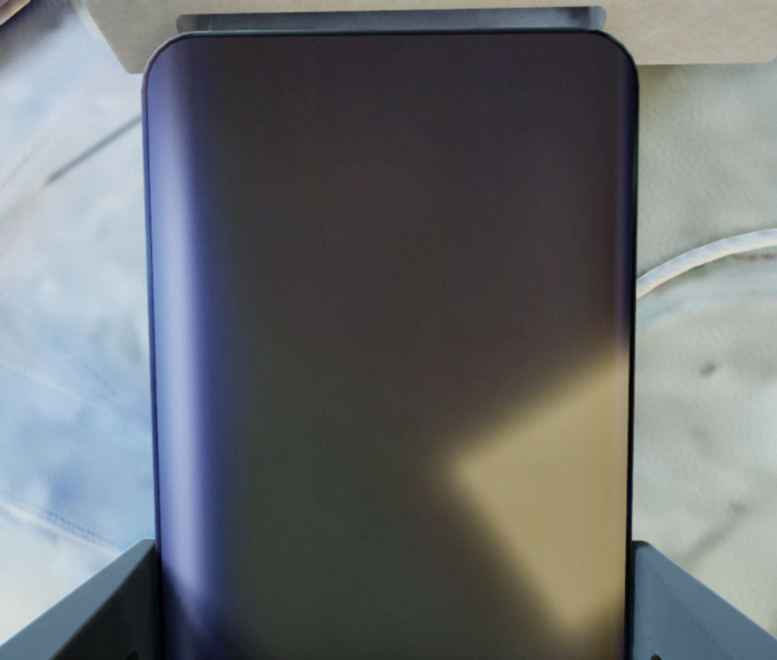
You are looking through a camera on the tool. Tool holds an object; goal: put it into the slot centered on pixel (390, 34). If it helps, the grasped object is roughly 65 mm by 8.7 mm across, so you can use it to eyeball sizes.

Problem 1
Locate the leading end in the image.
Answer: [389, 32]

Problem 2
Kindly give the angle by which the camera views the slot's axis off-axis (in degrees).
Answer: 54

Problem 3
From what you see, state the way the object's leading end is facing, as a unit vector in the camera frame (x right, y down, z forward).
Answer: [-0.01, -1.00, -0.08]

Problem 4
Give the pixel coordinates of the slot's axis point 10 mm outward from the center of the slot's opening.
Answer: [390, 89]

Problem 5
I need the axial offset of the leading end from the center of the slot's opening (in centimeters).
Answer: 1.39

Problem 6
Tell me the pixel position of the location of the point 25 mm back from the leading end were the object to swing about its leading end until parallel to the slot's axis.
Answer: [389, 208]

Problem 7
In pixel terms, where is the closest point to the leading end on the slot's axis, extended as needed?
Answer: [390, 111]

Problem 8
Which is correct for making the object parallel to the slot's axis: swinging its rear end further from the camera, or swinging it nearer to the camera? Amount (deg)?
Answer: 19° nearer

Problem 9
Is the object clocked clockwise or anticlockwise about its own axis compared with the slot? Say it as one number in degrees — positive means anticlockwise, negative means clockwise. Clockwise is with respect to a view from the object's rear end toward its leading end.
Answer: -1

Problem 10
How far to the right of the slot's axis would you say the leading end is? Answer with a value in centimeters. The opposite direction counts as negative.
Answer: -0.01

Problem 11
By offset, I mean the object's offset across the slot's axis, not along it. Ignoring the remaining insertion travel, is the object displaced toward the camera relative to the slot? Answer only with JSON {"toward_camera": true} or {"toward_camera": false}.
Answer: {"toward_camera": true}

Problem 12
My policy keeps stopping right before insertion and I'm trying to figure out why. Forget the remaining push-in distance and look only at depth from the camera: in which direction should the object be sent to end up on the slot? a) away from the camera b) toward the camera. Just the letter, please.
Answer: a
